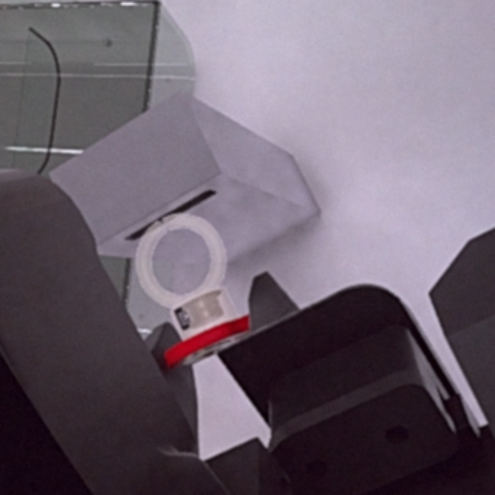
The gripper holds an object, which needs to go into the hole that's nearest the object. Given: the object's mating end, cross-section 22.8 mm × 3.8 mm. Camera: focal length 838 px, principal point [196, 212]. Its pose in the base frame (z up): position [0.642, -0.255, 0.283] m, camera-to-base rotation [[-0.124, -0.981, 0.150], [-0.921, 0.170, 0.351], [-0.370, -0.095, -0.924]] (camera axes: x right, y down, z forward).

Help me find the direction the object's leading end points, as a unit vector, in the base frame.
[0.95, 0.32, 0.00]

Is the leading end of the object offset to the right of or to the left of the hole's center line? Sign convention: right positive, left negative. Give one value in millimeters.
-2.3

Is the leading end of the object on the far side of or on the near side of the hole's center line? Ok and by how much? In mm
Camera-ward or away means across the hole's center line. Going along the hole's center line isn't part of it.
Near side, 4.9 mm

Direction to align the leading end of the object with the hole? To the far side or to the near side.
Far side

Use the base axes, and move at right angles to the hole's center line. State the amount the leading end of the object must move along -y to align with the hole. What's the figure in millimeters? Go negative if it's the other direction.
+0.5

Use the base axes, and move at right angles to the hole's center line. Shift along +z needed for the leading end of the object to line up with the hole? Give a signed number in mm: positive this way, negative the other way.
-5.4

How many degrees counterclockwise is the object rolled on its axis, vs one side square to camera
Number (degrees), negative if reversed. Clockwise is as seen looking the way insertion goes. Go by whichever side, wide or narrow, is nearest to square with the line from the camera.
+20

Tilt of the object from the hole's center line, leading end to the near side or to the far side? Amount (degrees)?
0°

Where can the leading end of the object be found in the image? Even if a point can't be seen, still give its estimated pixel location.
[161, 219]

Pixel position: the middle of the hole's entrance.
[170, 215]

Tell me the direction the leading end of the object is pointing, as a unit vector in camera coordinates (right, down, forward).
[-0.41, -0.88, 0.26]

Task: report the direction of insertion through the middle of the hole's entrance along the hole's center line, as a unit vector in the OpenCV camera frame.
[-0.41, -0.87, 0.26]

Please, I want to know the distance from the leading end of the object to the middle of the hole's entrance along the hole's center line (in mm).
1.4 mm

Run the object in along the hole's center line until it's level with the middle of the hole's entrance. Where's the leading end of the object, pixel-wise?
[159, 215]
